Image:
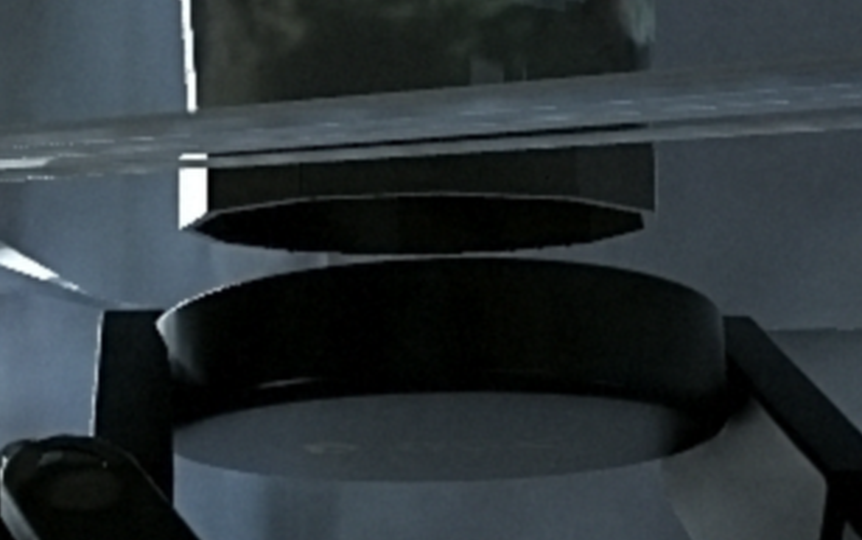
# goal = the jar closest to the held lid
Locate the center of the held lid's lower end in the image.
(426, 333)

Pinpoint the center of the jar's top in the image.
(415, 231)

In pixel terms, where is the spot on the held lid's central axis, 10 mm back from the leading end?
(430, 426)

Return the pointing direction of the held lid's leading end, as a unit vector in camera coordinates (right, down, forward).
[0.01, -0.96, 0.28]

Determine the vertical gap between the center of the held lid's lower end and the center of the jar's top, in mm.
11.8 mm

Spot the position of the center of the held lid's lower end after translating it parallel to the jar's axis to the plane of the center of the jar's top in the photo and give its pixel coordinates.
(426, 223)

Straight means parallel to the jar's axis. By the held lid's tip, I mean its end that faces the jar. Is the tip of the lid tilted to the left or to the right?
The tip is tilted to the left.

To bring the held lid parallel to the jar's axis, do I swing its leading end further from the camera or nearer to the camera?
Nearer

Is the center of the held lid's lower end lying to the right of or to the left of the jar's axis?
Right

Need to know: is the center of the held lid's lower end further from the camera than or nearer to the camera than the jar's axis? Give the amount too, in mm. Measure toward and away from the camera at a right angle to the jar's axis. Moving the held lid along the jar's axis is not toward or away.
Unclear from this view: probably between 12.0 mm nearer and 2.0 mm nearer. A closer look or another angle would help.

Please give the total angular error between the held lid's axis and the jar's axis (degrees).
10 degrees
